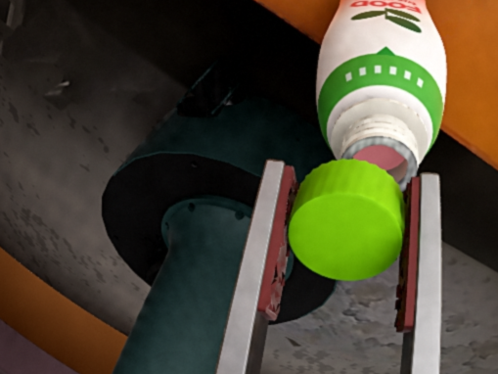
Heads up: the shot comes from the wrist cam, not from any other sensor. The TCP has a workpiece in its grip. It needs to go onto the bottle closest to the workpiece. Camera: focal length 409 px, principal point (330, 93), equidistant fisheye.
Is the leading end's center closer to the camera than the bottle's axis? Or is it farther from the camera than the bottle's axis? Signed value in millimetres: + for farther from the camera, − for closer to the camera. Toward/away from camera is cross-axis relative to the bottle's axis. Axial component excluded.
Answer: 1

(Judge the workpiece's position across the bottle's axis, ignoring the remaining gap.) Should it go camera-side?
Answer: Yes.

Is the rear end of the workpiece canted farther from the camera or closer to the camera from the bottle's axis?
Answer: closer

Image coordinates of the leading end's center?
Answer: (350, 206)

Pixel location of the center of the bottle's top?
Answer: (378, 169)

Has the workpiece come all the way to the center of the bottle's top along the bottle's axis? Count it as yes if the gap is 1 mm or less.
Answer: no

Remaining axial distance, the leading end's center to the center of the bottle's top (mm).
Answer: 17 mm

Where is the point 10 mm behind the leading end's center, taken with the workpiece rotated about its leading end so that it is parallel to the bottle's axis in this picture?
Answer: (347, 230)

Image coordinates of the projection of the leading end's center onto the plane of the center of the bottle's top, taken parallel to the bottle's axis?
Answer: (354, 170)
